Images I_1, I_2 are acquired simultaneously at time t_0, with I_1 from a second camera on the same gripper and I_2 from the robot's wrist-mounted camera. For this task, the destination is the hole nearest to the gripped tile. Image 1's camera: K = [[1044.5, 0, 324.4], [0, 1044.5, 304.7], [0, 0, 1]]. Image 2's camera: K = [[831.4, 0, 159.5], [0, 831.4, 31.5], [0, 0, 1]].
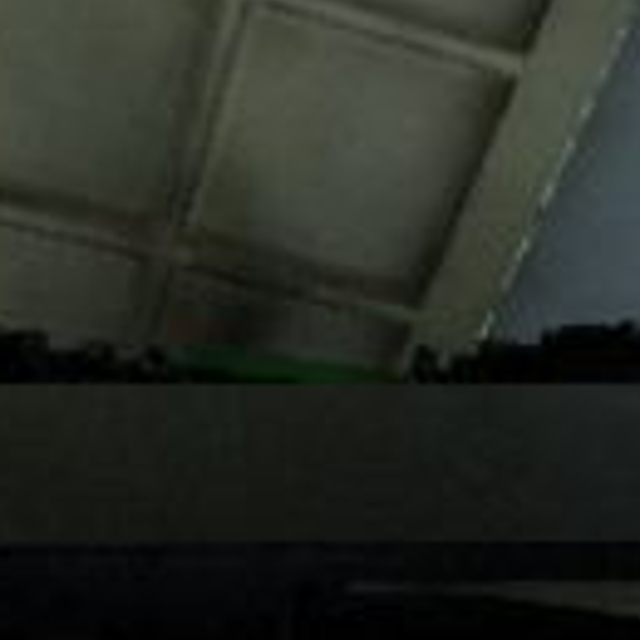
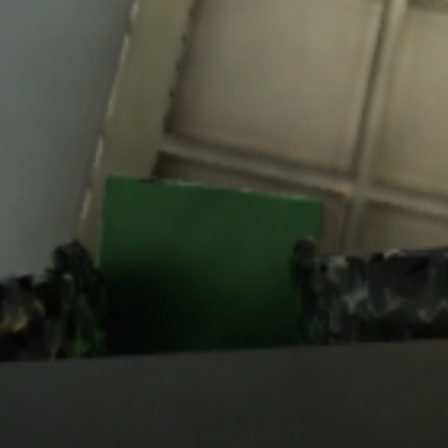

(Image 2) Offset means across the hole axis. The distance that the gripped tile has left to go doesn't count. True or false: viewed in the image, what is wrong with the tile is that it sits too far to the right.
False
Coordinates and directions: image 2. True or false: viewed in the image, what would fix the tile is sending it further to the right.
True
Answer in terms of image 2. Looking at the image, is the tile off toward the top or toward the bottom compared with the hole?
It's off toward the bottom of the image.
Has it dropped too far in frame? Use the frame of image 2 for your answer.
Yes
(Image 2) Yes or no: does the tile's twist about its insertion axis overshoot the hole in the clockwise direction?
No
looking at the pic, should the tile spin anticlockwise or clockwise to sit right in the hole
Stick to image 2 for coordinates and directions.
clockwise
